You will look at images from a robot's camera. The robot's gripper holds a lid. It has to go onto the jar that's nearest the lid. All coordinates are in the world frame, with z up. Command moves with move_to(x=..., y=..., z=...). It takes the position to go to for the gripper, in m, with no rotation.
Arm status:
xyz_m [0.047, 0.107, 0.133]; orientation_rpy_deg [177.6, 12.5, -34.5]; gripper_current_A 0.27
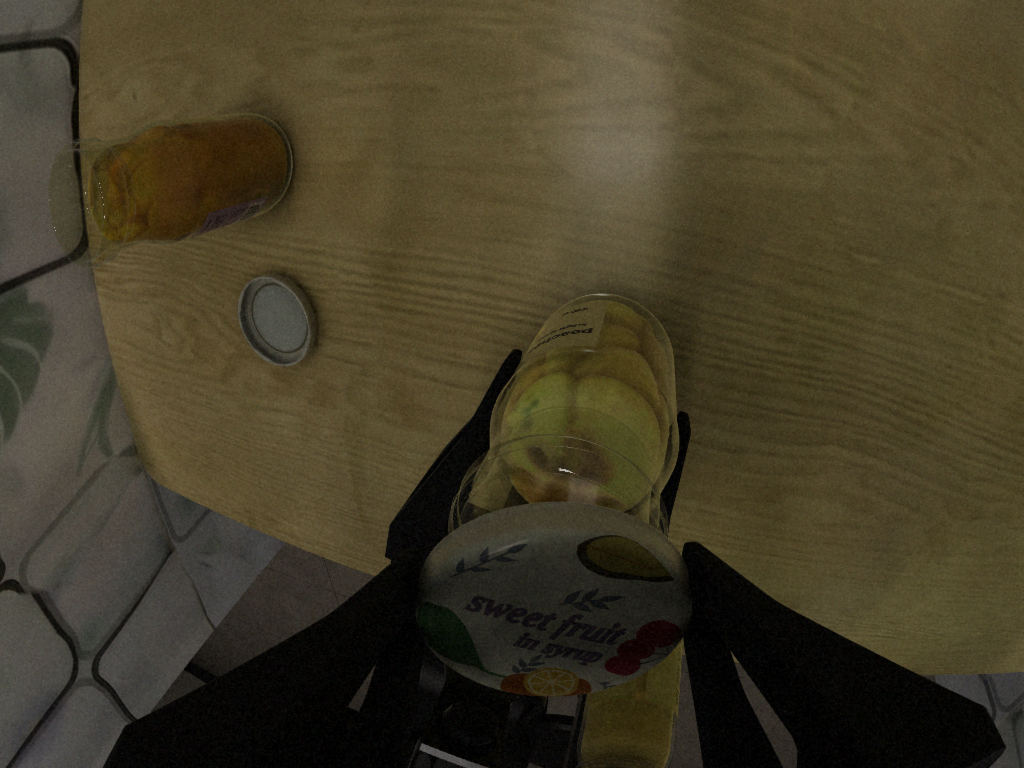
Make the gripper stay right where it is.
move_to(x=0.047, y=0.107, z=0.133)
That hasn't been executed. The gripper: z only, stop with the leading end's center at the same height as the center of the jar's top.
move_to(x=0.047, y=0.107, z=0.118)
